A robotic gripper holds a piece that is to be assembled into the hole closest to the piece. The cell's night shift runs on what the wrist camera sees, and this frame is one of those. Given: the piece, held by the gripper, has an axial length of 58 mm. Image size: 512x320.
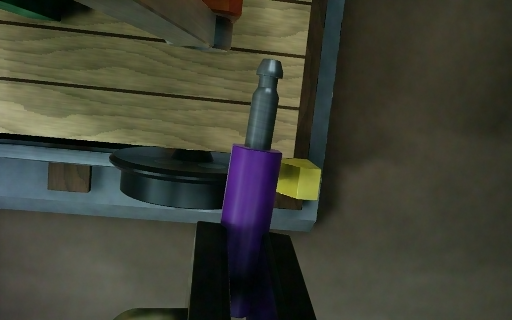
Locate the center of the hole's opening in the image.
(197, 47)

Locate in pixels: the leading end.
(271, 60)

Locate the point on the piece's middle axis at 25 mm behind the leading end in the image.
(253, 170)

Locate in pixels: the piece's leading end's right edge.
(283, 62)

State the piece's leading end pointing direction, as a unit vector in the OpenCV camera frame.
[0.16, -0.98, -0.11]

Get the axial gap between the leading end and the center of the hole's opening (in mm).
1.2

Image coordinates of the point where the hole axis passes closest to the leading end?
(197, 53)

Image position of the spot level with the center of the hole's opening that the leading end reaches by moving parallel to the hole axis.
(272, 54)

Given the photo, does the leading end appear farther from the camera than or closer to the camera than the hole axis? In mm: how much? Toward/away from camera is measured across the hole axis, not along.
Hard to tell from this view: probably between 9.0 mm closer and 1.0 mm farther. I'd look again from closer, or from another side.

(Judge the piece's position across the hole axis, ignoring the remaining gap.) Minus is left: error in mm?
16.7 mm

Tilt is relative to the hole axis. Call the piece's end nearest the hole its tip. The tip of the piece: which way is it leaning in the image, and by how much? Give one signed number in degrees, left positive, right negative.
-3°

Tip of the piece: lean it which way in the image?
Left
